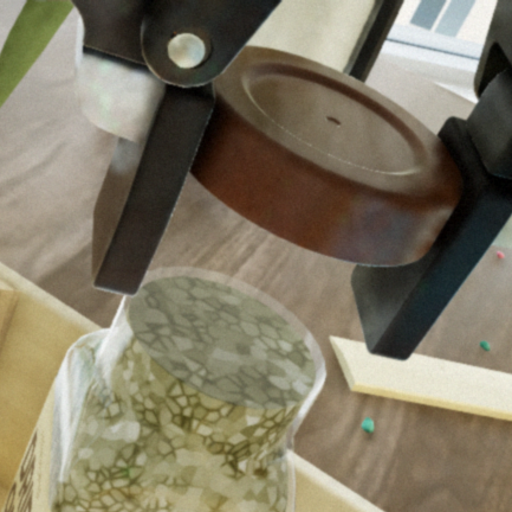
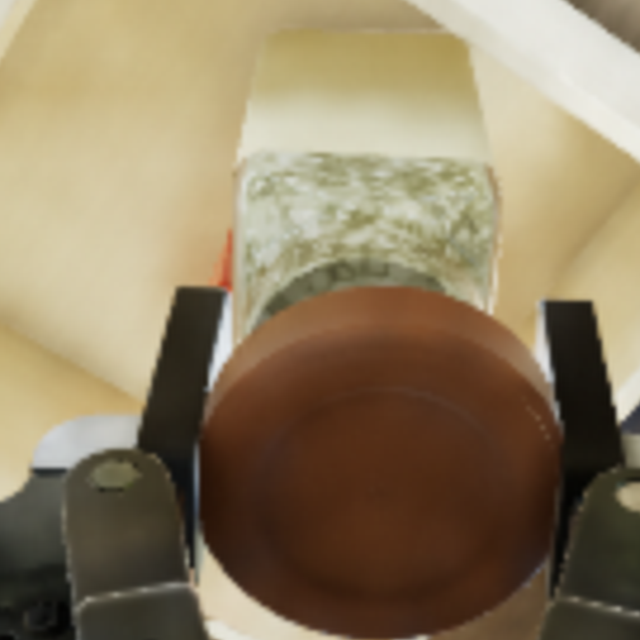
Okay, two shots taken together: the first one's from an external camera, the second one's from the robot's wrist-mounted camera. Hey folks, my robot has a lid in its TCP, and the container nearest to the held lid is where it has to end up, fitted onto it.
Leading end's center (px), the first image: (303, 180)
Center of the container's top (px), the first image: (228, 332)
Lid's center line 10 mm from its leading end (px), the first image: (331, 125)
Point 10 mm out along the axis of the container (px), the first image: (251, 286)
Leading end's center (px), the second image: (380, 443)
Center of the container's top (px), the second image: (363, 371)
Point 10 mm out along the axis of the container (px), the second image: (363, 408)
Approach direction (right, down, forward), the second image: [0.00, -0.47, 0.88]
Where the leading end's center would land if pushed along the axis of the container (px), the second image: (379, 336)
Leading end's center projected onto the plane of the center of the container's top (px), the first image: (235, 315)
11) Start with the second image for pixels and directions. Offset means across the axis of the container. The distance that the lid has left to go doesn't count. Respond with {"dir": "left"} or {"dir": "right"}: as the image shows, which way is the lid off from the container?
{"dir": "right"}
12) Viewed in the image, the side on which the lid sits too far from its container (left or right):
Right
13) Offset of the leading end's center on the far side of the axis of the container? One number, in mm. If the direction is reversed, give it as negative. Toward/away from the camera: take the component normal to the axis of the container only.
-5.7
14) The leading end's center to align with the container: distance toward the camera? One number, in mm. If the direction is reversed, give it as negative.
-5.7
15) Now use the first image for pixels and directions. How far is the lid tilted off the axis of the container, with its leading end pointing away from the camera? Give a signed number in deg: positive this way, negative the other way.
+0.4
